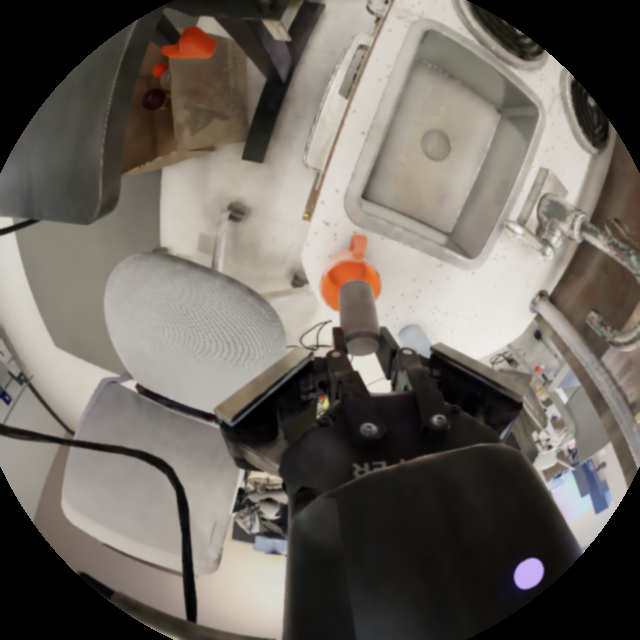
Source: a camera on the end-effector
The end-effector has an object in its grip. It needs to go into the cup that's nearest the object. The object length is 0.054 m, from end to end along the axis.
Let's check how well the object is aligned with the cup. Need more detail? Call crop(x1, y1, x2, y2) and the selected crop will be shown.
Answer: crop(260, 210, 450, 400)
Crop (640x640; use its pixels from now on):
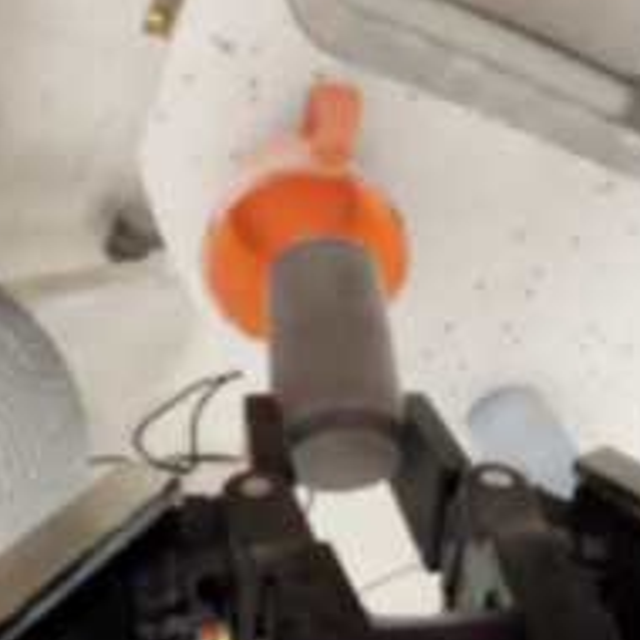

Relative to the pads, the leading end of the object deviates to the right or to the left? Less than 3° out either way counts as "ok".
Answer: ok
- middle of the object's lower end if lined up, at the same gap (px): [317, 316]
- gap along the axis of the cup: 26 mm
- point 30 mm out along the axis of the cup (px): [319, 326]
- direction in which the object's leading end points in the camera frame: [0.01, -0.78, 0.62]

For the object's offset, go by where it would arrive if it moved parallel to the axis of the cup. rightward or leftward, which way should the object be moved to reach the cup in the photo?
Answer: leftward
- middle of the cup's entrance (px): [306, 264]
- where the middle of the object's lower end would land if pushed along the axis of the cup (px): [308, 220]
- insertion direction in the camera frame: [0.00, -0.61, 0.79]
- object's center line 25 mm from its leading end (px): [330, 350]
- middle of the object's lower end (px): [320, 270]

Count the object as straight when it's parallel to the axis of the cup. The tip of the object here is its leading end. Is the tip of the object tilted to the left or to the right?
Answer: The tip is tilted to the right.

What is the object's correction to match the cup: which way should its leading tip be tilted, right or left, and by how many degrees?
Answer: Left, 4 degrees

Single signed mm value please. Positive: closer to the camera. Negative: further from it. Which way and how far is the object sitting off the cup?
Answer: 13

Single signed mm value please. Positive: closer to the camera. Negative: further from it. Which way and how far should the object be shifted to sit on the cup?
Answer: -13

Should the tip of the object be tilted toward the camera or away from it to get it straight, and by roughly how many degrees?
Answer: Away from the camera, 13°

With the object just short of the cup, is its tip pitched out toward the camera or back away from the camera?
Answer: Out toward the camera
